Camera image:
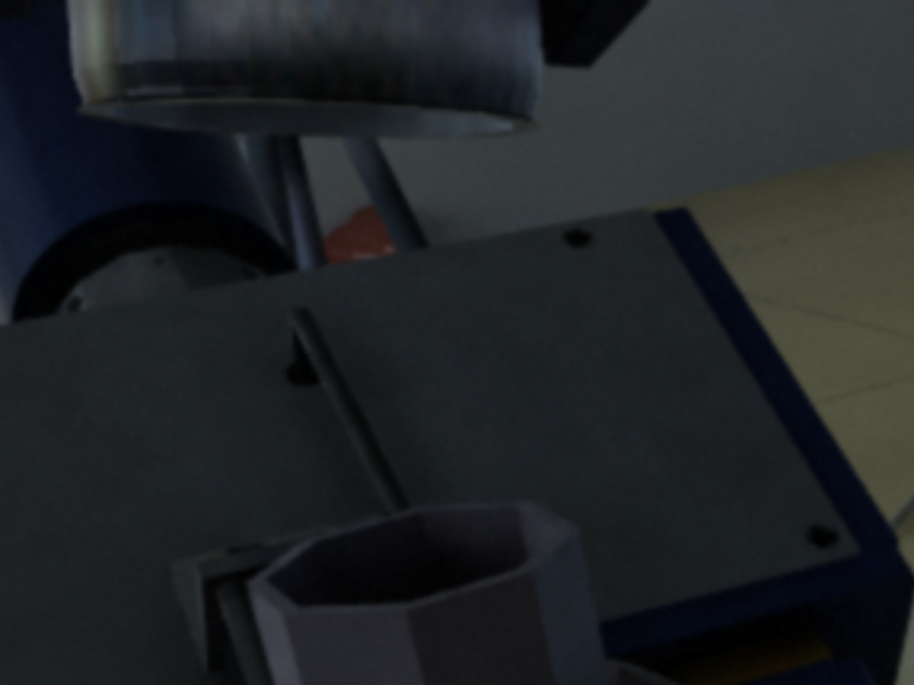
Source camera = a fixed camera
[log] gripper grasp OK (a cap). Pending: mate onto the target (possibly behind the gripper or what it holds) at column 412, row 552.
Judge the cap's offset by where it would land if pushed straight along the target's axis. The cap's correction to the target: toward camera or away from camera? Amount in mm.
Away from camera, 3 mm.
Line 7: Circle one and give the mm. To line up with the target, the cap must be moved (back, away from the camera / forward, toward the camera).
Back, away from the camera, 3 mm
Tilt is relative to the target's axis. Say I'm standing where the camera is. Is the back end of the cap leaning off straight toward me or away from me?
Away
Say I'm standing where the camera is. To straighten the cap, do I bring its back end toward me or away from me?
Toward
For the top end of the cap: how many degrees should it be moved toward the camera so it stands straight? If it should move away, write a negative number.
+10°
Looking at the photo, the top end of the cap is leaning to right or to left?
right
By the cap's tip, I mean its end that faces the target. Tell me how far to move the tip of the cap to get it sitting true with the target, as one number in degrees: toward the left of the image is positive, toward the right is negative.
-10°
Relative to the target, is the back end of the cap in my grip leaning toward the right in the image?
Yes
